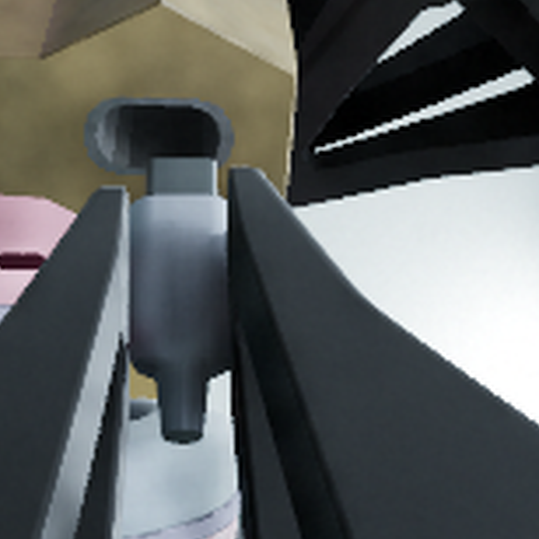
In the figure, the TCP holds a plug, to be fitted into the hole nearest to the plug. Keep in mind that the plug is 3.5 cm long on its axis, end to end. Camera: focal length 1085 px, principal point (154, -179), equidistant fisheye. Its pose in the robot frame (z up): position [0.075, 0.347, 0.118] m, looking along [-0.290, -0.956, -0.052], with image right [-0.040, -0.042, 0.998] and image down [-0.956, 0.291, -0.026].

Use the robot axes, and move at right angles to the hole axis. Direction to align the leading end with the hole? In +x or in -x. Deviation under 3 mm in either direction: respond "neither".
neither
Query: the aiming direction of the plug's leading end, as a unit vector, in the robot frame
[0.30, -0.95, -0.02]
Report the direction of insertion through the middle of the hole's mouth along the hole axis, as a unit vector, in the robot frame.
[0.00, -1.00, 0.00]
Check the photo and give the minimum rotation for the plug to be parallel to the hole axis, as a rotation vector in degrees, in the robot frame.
[-1, 0, -18]
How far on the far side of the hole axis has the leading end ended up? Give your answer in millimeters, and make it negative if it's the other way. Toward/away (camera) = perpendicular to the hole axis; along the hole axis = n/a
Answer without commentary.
-0.2
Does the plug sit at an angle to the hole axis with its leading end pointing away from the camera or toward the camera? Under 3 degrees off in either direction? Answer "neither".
Toward
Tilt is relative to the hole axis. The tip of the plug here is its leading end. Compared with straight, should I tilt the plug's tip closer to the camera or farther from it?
Farther from the camera.
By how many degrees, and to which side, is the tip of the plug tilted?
2° to the left
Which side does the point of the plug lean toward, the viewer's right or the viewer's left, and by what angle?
The viewer's left, 2°
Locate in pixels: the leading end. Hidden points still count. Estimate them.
(181, 164)
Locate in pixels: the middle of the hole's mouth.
(158, 137)
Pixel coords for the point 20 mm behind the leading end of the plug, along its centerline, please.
(182, 312)
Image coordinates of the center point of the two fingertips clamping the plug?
(176, 224)
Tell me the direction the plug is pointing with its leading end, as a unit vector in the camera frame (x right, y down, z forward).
[0.01, -0.57, 0.82]
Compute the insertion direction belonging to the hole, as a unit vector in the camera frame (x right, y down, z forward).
[0.04, -0.29, 0.96]
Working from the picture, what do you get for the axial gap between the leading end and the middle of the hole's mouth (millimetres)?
5.7
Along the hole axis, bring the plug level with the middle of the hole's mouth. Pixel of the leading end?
(182, 137)
